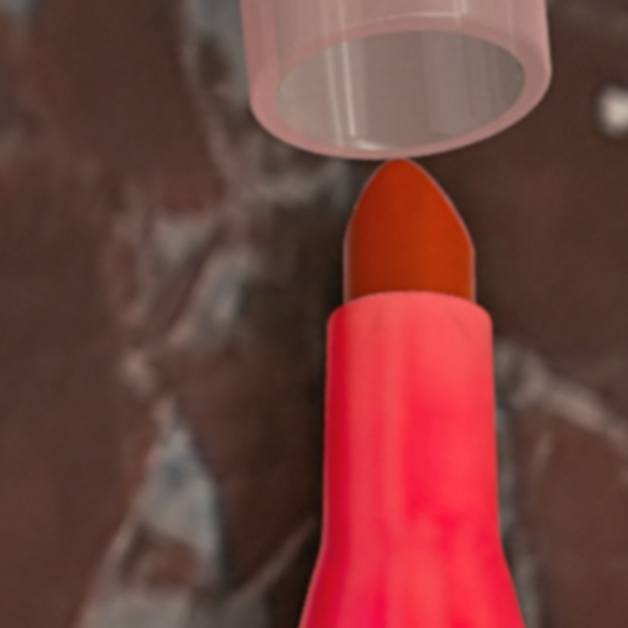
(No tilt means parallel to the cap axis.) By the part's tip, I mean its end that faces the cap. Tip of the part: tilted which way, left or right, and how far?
4.7° to the right
